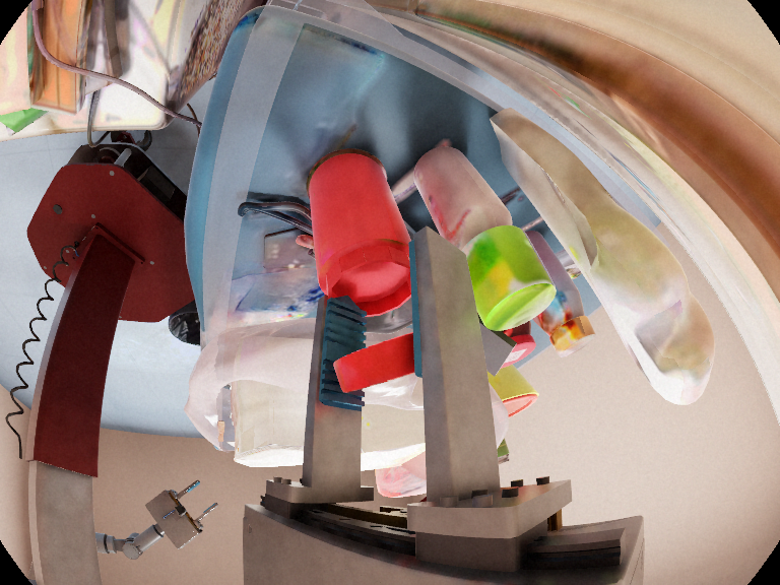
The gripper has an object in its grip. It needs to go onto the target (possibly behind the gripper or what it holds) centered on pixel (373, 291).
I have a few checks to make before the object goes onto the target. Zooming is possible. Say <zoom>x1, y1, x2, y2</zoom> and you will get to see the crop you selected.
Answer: <zoom>240, 140, 530, 430</zoom>
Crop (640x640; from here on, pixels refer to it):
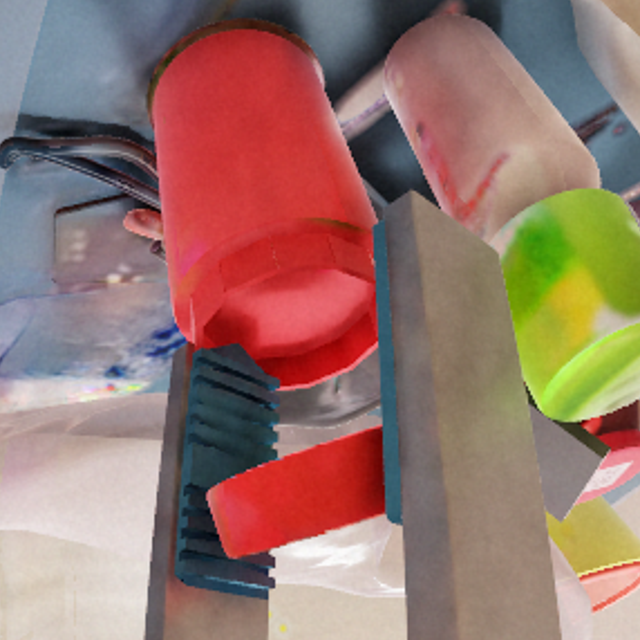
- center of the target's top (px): (295, 334)
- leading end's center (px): (340, 450)
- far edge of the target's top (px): (309, 386)
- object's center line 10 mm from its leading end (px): (358, 507)
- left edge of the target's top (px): (196, 360)
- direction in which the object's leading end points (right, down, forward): [-0.31, -0.92, 0.24]
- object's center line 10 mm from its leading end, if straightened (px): (355, 504)
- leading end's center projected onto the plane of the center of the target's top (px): (302, 309)
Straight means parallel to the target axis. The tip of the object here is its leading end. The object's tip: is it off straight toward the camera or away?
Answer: Toward, by 21°.
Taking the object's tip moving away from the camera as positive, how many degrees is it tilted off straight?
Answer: -21°
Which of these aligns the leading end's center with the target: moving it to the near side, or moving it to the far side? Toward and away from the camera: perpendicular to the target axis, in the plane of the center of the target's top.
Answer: far side
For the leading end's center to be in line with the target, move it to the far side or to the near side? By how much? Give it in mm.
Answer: far side, 7 mm
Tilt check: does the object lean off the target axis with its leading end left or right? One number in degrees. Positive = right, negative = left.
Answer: -3
